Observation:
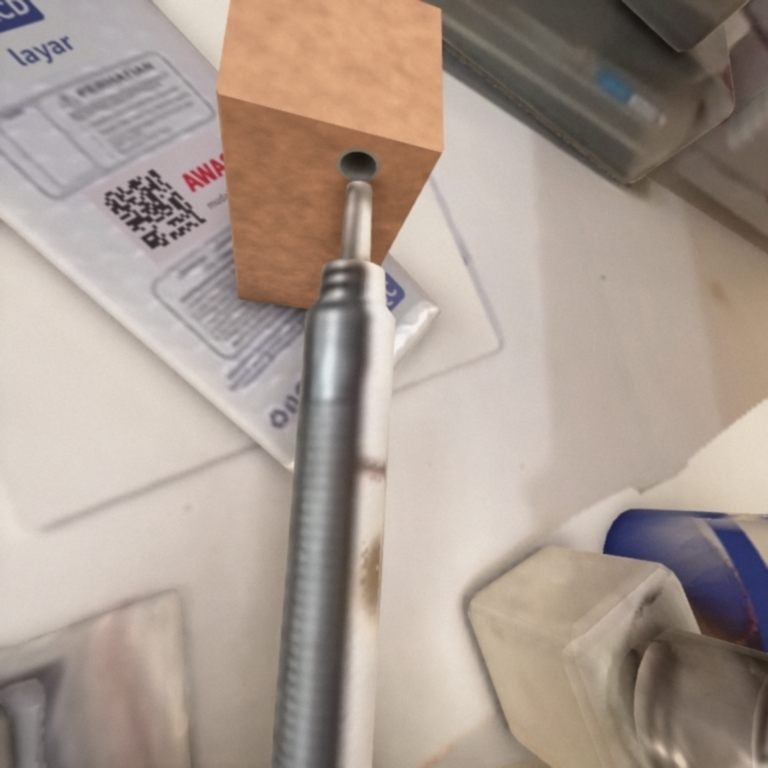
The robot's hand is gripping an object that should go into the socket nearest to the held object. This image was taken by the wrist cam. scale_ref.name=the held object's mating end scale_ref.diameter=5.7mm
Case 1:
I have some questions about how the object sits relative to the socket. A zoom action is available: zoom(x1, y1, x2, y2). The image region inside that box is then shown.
zoom(220, 100, 480, 360)
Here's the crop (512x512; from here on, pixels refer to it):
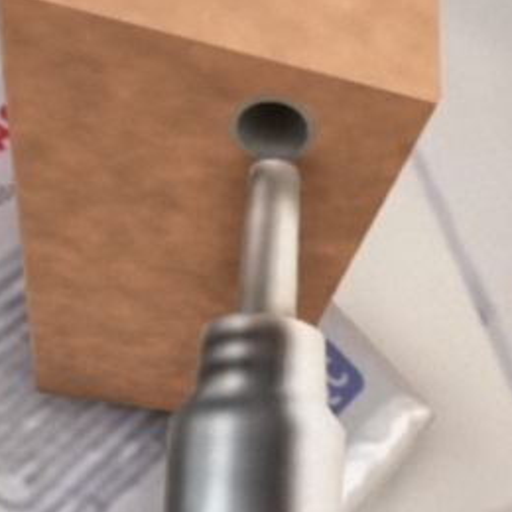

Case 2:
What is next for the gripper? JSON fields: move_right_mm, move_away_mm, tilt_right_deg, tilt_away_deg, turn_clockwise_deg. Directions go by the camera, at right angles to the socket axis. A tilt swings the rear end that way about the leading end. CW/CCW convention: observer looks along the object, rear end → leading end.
{"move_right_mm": -0.4, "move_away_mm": -4.5, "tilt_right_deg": 1, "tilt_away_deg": -9, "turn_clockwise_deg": 0}

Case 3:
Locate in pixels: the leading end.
[275, 174]

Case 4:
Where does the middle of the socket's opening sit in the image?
[272, 130]

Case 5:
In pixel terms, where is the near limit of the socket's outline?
[273, 101]

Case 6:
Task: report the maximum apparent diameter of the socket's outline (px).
72 px

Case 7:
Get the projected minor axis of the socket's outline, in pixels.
54 px

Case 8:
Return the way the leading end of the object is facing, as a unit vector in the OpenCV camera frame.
[0.06, -0.99, 0.11]

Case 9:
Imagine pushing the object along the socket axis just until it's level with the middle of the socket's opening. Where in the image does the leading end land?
[275, 164]

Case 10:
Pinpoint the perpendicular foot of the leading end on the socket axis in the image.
[272, 139]

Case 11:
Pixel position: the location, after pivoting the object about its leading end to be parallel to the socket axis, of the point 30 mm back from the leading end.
[263, 454]
